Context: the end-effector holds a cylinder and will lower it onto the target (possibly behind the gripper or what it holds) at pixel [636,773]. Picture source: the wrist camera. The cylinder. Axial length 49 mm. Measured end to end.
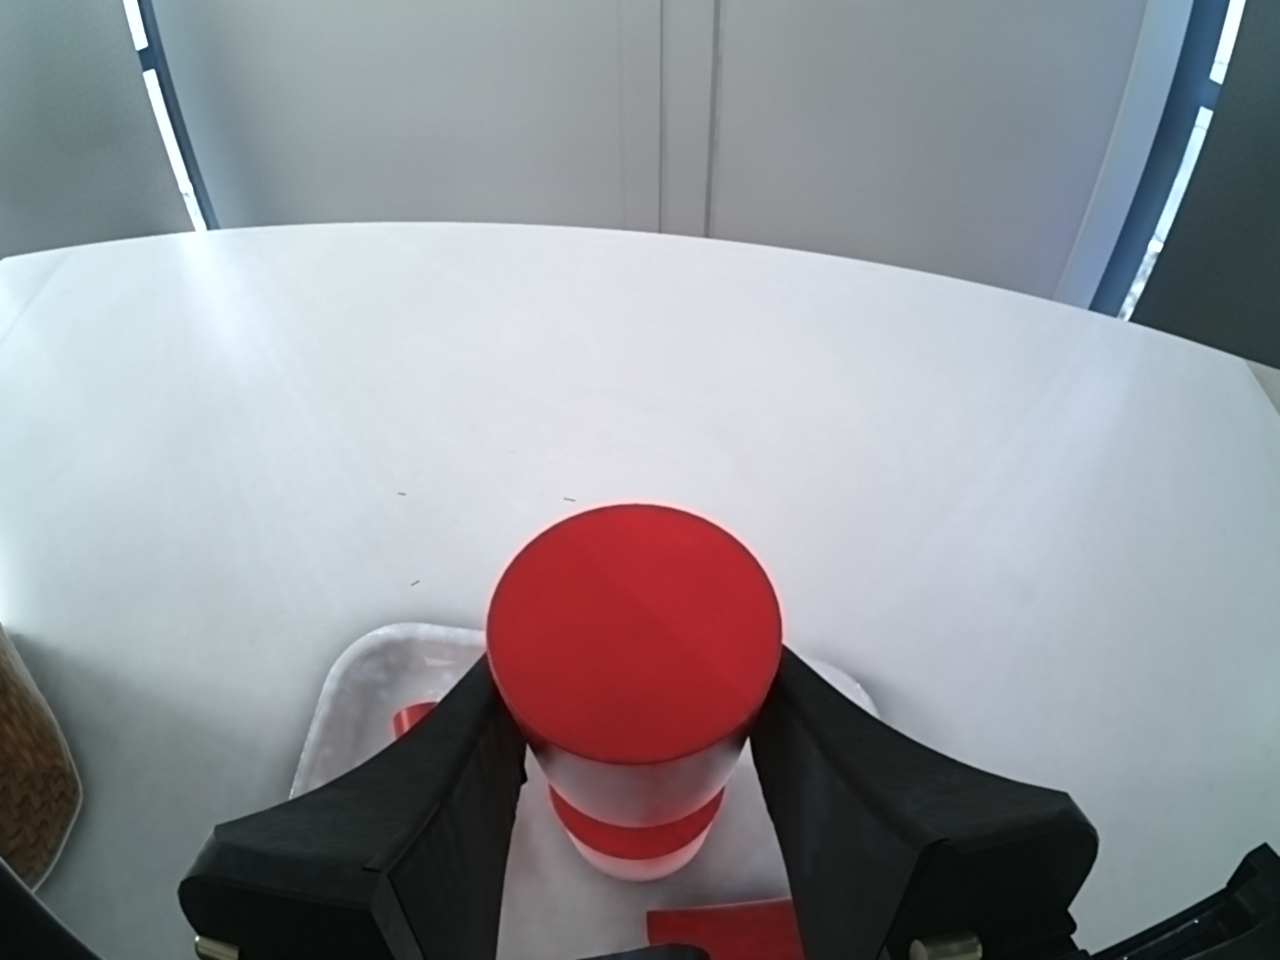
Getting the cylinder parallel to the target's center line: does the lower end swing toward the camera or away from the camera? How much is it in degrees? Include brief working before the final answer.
Lower end at (637, 726)
30 mm back along its center line: (635, 670)
If it were straight, that would be at (636, 668)
The difference has a component of 2.2 px toward the camera
At about 5.14 px/mm, that's 2.2 / 5.14 = 0.4 mm
Its top leans asin(0.4 / 30) = 1° that way, so its lower end points away from the camera
Final answer: Toward, 1 degree

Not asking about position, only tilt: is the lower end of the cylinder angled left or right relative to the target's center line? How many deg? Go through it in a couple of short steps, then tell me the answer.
Lower end at (637, 726)
30 mm back along its center line: (635, 670)
If it were straight, that would be at (636, 668)
The difference has a component of 0.7 px left
At about 5.75 px/mm, that's 0.7 / 5.75 = 0.1 mm
Its top leans asin(0.1 / 30) = 0° that way
Final answer: 0 degrees

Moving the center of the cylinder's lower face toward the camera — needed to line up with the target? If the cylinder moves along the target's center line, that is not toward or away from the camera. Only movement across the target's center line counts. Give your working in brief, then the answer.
Lower end at (637, 726), target at (636, 773)
Gap along the axis ≈ 28.3 mm
Pushed straight on, it lands at (638, 763)
Its miss has a component of 9.8 px away from the camera
Scale that way ≈ 3.7 px/mm
Offset = 9.8 / 3.7 = 2.6 mm
Final answer: Yes
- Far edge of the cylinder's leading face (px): (634, 634)
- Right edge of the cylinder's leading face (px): (742, 720)
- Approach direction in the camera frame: [0.01, 0.66, 0.75]
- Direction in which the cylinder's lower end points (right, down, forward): [0.01, 0.65, 0.76]
